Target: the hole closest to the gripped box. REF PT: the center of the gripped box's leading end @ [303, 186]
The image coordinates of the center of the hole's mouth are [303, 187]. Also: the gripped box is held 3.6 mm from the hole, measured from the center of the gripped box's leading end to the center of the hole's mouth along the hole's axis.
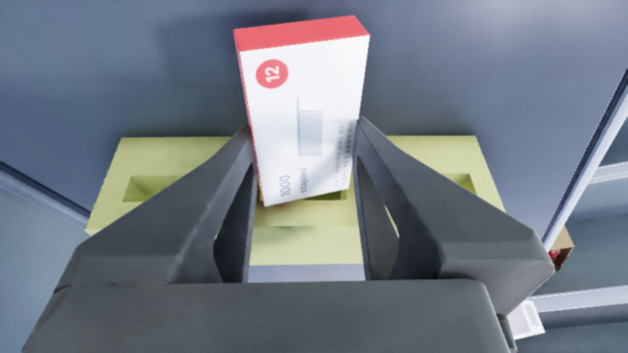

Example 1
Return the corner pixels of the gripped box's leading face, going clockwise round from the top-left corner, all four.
[259, 183], [339, 167], [349, 189], [264, 207]
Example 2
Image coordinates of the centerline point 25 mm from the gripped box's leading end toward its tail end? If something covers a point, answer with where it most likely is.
[303, 143]
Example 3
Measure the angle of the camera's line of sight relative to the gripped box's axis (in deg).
39
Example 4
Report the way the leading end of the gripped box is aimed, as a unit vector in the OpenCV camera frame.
[-0.01, 0.66, 0.75]
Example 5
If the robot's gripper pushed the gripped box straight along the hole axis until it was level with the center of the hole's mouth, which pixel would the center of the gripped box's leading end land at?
[303, 191]
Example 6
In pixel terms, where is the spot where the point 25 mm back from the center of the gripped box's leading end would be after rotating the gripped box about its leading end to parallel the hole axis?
[303, 147]
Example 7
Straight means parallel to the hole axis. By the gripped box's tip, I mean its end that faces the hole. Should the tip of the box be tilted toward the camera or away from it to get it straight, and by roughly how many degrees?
Away from the camera, 5°
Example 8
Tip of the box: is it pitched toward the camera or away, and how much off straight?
Toward, 5°
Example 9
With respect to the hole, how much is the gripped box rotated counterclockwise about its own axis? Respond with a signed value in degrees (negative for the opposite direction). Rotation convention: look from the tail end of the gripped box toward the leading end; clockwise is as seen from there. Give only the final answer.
14
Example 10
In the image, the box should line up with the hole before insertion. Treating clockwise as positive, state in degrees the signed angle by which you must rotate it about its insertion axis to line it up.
+14°
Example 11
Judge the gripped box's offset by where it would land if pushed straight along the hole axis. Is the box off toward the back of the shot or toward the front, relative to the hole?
Toward the front
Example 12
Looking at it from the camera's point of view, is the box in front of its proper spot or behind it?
front
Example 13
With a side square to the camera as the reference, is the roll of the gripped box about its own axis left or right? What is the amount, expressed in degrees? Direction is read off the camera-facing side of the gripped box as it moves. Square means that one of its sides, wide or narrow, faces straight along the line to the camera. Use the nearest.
14° right
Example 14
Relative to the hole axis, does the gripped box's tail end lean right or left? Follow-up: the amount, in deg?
1° left
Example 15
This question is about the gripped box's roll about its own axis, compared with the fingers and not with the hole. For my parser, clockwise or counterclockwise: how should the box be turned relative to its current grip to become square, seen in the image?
clockwise
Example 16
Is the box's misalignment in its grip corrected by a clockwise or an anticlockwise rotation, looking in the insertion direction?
Clockwise
